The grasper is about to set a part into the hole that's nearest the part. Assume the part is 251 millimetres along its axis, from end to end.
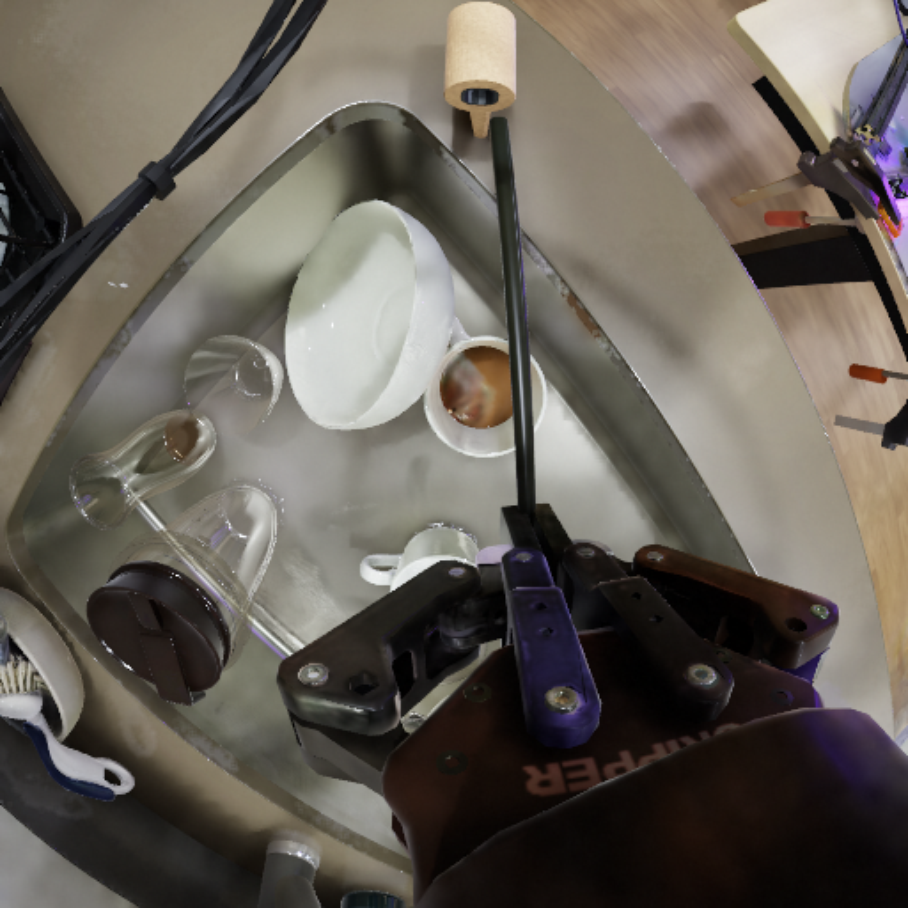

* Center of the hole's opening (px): (479, 97)
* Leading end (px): (497, 120)
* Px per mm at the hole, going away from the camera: 1.1
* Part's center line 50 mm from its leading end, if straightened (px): (495, 230)
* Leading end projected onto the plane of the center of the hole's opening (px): (498, 107)
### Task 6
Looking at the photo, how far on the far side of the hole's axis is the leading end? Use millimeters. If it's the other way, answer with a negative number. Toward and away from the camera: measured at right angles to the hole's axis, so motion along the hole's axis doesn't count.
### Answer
9
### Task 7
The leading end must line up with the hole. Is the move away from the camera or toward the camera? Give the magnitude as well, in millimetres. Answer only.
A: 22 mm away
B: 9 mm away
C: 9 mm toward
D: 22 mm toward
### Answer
C
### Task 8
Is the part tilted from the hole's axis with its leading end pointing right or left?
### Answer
Left
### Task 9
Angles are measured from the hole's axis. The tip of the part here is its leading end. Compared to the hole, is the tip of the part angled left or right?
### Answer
Left.
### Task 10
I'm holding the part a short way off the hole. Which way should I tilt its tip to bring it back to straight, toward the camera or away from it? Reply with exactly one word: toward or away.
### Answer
toward
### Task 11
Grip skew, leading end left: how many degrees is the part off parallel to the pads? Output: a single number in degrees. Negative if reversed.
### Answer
0.5
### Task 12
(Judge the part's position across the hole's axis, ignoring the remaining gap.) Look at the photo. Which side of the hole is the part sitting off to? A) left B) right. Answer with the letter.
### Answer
B
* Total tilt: 14.0°
